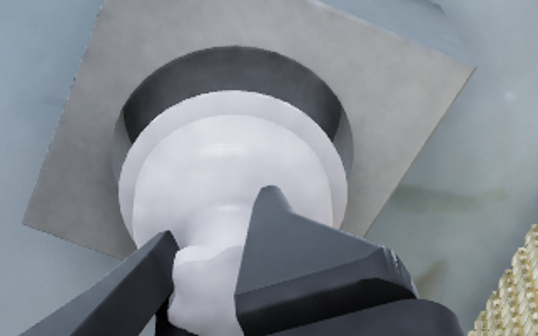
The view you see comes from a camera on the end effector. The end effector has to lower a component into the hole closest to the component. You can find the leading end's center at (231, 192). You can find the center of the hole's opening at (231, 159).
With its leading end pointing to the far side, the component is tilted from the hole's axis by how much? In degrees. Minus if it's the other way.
2

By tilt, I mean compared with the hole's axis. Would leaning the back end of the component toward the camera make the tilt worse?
Yes

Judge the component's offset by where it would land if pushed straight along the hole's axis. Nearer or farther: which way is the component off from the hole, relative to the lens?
Farther

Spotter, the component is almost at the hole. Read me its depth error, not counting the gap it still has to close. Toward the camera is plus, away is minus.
-6.0 mm
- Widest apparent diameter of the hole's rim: 242 px
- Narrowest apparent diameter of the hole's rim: 210 px
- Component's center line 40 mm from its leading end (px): (230, 295)
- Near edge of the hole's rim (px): (230, 45)
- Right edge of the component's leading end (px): (344, 192)
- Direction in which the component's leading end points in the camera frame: [0.08, -0.52, 0.85]
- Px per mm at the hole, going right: 4.2
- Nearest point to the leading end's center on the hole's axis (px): (231, 170)
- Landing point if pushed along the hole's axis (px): (231, 181)
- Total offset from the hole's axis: 6.0 mm
